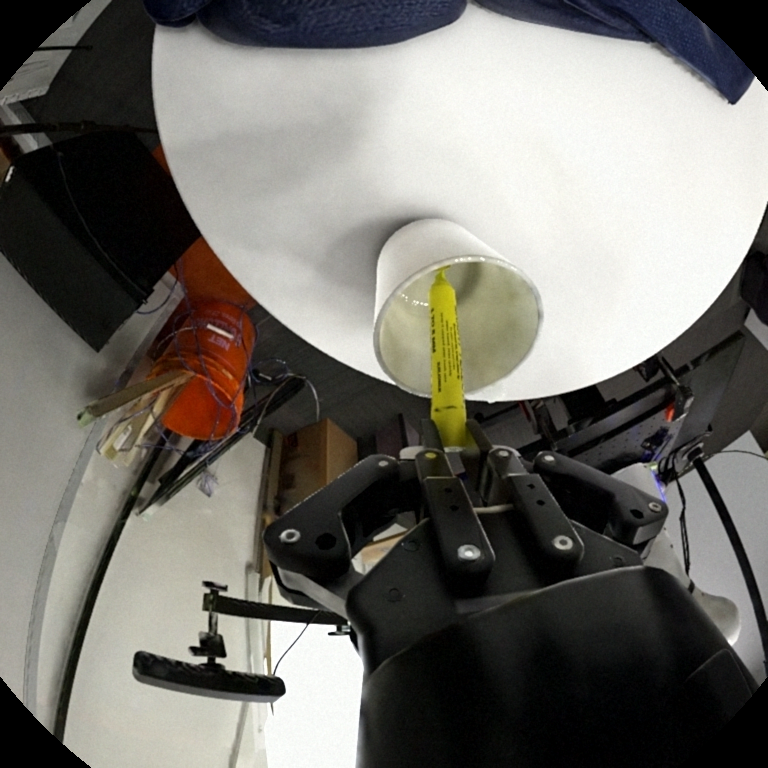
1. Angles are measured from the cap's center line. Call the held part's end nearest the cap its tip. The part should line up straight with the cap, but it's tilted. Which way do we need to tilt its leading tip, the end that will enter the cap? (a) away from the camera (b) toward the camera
b
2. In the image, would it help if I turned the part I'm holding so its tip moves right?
No
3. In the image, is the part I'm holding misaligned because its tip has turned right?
Yes
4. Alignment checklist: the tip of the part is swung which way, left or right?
right
